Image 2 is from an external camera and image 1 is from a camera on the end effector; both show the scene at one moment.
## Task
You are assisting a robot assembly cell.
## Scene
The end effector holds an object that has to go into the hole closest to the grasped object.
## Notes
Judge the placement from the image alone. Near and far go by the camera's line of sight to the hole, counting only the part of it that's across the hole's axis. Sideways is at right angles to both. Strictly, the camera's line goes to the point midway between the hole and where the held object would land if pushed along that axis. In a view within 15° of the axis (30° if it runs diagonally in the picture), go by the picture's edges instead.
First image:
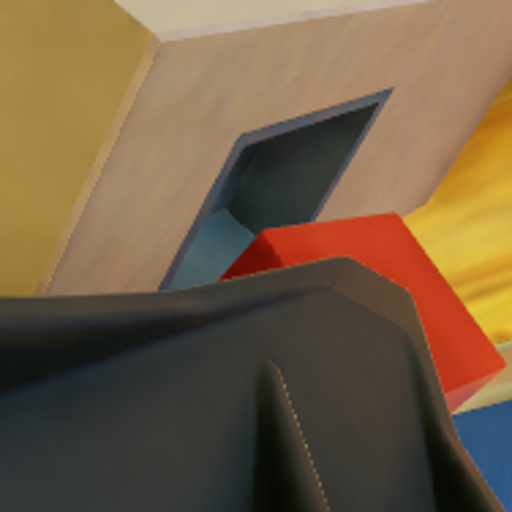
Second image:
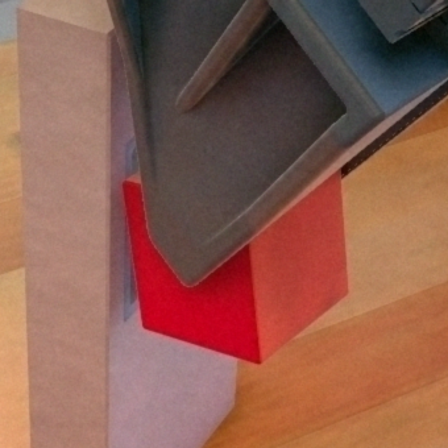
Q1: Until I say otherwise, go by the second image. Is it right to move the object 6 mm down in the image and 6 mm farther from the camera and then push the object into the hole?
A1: No. That move goes the wrong way. Swing the object's rear end 2.9° down in the image and 14.7° farther from the camera, pivoting on its leading end. Roll it 2.4° counterclockwise, as seen from its rear end. Shift the object 6 mm up in the image and 6 mm farther from the camera. Then guide it straight in.
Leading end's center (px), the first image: [276, 279]
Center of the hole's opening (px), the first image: [267, 213]
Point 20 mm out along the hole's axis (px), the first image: [373, 305]
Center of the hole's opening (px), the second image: [173, 187]
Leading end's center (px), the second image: [179, 224]
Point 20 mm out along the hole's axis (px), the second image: [267, 218]
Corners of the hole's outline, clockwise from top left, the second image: [132, 149], [217, 69], [209, 220], [129, 306]
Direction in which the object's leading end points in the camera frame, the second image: [-0.77, -0.23, 0.60]
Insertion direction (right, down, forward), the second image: [-0.87, -0.31, 0.38]
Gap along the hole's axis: 6 mm
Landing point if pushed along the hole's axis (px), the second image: [152, 215]
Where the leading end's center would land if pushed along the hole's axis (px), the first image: [247, 254]

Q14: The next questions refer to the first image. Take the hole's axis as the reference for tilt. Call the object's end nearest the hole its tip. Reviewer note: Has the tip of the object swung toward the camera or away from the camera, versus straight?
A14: The tip has swung 3.9° away from the camera.

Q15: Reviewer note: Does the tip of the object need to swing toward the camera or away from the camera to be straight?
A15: The tip needs to swing 3.9° toward the camera.
